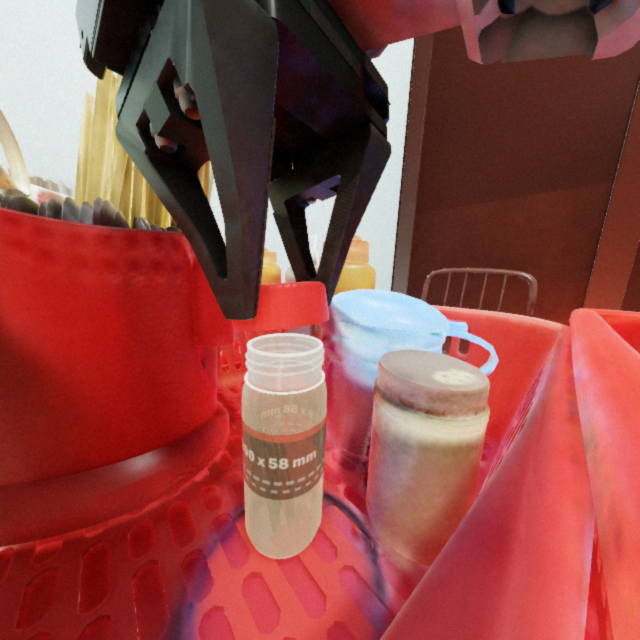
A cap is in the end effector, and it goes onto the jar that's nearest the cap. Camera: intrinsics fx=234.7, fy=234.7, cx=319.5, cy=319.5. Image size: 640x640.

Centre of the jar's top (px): [285, 341]
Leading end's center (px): [282, 323]
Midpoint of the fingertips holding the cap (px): [286, 312]
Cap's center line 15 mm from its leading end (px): [279, 290]
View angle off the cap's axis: 84 deg
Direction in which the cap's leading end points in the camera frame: [0.09, 0.99, 0.10]
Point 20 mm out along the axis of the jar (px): [286, 298]
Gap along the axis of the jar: 8 mm
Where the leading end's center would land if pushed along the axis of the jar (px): [282, 340]
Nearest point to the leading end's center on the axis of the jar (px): [286, 324]

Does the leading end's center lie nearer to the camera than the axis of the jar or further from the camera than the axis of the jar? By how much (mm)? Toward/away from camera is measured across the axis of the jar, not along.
Further, 2 mm

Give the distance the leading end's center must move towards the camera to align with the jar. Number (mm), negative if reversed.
+2

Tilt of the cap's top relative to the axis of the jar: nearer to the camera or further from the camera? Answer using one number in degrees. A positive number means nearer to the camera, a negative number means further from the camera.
-6

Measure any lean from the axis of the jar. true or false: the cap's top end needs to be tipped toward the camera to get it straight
true

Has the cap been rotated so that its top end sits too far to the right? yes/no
no

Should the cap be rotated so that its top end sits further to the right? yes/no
yes
